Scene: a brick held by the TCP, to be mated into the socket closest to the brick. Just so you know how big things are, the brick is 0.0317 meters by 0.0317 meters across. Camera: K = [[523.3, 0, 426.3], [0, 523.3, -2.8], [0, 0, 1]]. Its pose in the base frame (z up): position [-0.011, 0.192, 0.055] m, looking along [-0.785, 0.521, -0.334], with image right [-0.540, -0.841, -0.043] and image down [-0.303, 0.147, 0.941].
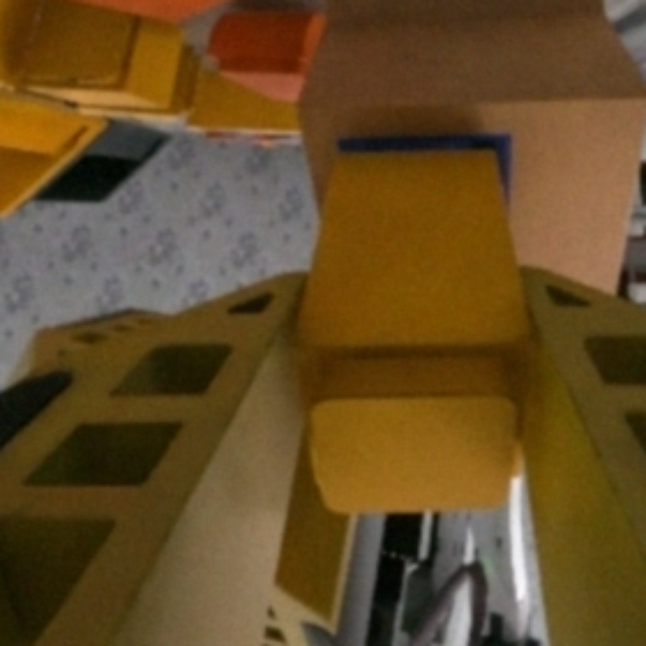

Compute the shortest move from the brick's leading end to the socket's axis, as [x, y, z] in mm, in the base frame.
[-1.3, -1.9, 0.0]
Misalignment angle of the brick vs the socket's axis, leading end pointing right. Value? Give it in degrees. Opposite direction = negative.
-1
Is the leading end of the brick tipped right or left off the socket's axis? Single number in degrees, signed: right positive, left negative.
-1
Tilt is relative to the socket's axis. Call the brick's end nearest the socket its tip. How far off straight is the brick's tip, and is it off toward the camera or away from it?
5°, away from the camera
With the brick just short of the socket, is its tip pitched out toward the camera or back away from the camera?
Back away from the camera
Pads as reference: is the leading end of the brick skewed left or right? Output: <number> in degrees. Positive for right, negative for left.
-1
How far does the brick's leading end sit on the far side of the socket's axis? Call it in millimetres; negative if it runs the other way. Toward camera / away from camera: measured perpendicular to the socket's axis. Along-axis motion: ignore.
-0.1
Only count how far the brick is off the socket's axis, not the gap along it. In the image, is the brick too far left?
Yes
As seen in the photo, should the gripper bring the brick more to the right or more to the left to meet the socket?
It should bring it more to the right.
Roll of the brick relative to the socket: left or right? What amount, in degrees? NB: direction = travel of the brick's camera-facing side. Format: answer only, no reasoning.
right, 2 degrees
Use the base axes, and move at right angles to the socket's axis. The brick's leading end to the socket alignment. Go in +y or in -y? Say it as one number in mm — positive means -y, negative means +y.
1.9
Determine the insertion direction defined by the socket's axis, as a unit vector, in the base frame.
[-0.56, 0.39, -0.73]
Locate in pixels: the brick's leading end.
(416, 212)
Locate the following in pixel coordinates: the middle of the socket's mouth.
(427, 198)
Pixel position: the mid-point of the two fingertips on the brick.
(416, 292)
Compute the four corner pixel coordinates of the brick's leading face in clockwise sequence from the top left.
(335, 152), (495, 149), (489, 265), (346, 268)
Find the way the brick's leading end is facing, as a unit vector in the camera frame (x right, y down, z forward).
[-0.01, -0.38, 0.92]
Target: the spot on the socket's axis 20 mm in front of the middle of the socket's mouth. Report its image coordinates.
(426, 286)
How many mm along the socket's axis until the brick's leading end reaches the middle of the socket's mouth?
3.8 mm
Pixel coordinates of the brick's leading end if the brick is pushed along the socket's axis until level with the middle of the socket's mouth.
(417, 197)
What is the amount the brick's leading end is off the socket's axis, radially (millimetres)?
2.3 mm
